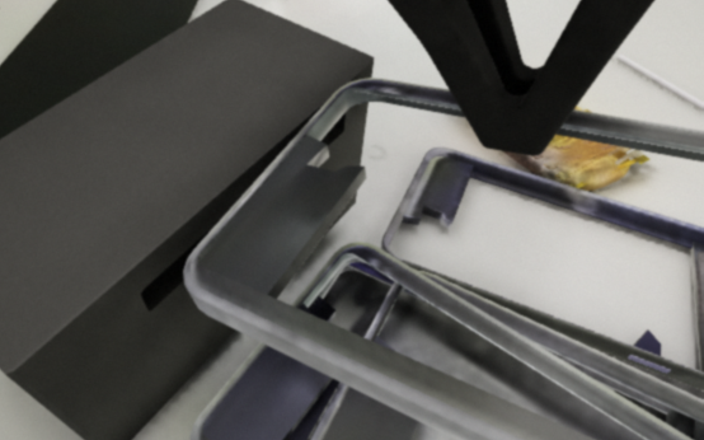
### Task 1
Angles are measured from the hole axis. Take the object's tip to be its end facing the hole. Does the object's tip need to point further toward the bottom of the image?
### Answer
No
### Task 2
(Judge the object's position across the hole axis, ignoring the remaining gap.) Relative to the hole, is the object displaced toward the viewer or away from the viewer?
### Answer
Toward the viewer
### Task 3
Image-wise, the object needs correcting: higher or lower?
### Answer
Lower
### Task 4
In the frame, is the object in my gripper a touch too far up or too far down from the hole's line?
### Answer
up
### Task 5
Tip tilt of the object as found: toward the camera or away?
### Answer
As found, the tip is tilted 7.3° away from the camera.
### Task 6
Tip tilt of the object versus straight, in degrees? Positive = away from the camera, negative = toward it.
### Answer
+7.3°
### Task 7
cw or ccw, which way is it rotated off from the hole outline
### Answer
ccw
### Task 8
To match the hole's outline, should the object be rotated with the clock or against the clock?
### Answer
with
